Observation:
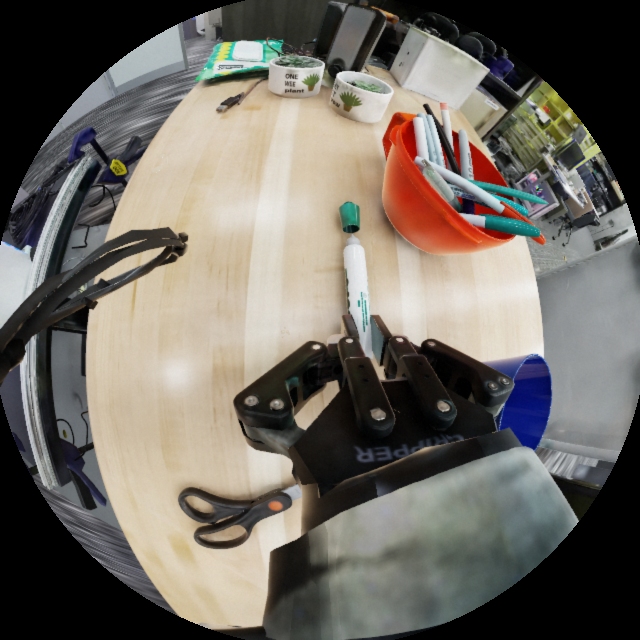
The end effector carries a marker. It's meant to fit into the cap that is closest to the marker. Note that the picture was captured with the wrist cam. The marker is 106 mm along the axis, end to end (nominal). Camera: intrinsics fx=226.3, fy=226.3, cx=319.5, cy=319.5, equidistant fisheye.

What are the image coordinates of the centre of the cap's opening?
x=351, y=229
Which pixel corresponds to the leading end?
x=352, y=234
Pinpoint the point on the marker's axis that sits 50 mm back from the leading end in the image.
x=357, y=287
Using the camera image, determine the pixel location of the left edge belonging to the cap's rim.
x=343, y=229
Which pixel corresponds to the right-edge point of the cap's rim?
x=359, y=228
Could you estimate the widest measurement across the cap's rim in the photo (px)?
16 px
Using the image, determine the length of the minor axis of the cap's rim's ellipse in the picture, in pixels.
8 px
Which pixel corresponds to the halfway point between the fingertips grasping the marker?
x=359, y=325
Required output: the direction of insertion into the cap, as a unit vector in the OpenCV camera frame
[-0.03, -0.99, 0.13]
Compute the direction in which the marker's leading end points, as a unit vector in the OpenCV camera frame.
[-0.02, -0.98, 0.22]
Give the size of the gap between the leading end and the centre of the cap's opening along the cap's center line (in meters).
0.0042 m
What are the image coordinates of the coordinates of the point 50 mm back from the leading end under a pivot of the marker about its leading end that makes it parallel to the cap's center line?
x=356, y=289
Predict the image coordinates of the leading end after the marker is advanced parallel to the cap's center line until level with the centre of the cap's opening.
x=351, y=230
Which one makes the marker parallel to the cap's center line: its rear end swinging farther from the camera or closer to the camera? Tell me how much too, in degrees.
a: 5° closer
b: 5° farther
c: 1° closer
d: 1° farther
b
